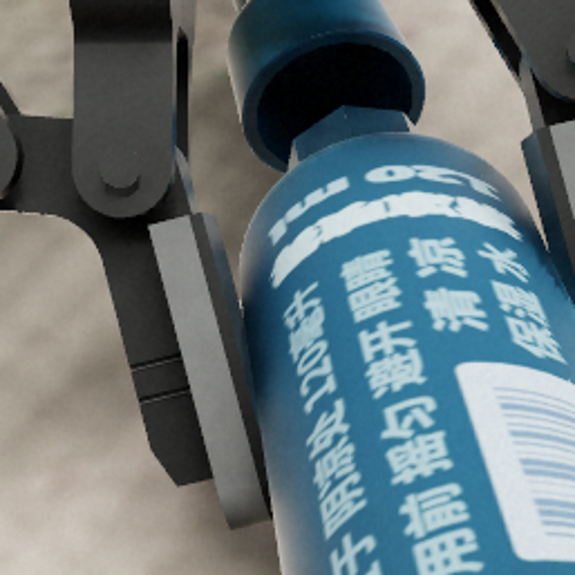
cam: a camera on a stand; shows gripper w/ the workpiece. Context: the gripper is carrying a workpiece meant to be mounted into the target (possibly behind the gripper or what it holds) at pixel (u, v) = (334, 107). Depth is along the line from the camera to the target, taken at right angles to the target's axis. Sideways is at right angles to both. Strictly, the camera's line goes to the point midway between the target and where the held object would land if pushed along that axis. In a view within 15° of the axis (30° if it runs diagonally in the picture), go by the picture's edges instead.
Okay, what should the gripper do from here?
Tilt the workpiece's rear end 2.8° right and 13.7° away from the camera, pivoting on its leading end. Shift the workpiece 2.3 mm toward the camera. Then guide it straight in.
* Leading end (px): (359, 172)
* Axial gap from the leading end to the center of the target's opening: 12.9 mm
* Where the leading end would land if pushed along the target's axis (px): (337, 119)
